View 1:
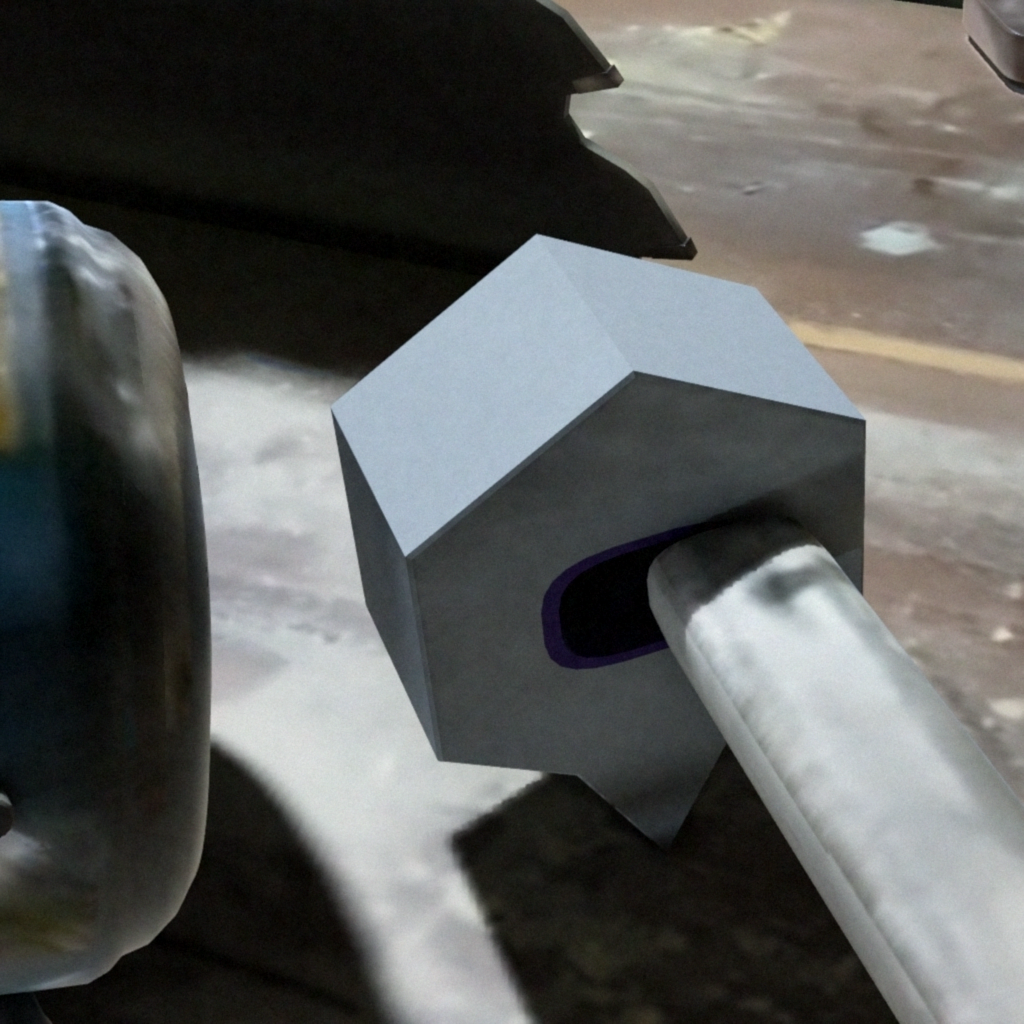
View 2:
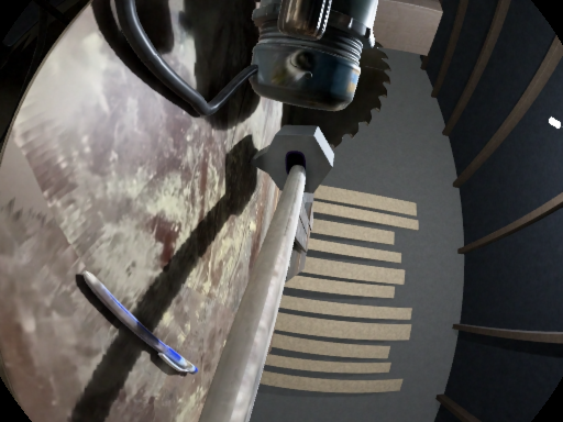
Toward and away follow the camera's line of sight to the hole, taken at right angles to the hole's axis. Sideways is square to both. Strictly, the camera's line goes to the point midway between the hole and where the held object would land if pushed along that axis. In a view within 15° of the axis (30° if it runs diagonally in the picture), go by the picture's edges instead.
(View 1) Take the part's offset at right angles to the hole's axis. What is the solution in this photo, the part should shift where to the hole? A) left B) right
A
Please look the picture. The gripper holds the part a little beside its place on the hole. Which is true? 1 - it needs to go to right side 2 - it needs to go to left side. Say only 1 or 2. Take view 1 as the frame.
2
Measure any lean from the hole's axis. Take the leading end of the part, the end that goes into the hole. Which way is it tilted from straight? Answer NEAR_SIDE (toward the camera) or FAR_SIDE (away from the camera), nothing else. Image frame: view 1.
FAR_SIDE
